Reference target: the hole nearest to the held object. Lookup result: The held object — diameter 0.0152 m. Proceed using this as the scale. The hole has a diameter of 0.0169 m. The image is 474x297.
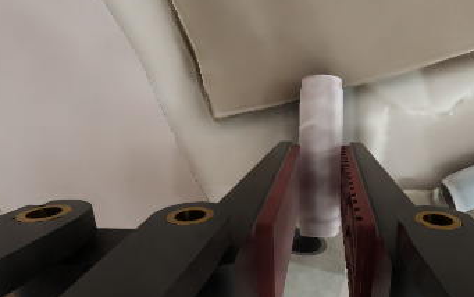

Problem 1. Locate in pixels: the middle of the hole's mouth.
(299, 240)
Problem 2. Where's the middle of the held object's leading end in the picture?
(319, 234)
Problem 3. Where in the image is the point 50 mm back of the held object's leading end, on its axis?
(321, 93)
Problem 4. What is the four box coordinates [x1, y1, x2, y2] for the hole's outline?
[275, 228, 321, 252]
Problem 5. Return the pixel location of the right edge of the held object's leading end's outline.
(338, 234)
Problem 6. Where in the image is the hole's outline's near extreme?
(295, 251)
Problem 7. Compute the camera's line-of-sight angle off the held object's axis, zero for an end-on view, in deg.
81 deg
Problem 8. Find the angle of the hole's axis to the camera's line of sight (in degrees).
62 deg
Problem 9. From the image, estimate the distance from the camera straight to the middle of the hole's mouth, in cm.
12.8 cm
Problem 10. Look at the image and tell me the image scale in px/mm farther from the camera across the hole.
1.3
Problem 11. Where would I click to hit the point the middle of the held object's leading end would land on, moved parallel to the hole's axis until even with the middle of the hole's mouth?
(317, 243)
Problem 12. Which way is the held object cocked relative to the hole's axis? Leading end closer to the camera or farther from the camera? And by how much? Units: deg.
closer, 17 deg
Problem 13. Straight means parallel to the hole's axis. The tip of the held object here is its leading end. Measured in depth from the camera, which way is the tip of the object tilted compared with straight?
Toward the camera
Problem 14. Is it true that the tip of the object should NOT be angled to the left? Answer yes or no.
no
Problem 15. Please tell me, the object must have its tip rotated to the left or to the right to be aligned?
To the left.
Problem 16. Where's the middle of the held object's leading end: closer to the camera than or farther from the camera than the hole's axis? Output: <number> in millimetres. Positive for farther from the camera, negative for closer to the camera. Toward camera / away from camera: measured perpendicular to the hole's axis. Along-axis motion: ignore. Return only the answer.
0.5
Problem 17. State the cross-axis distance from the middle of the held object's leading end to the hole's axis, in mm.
6.6 mm
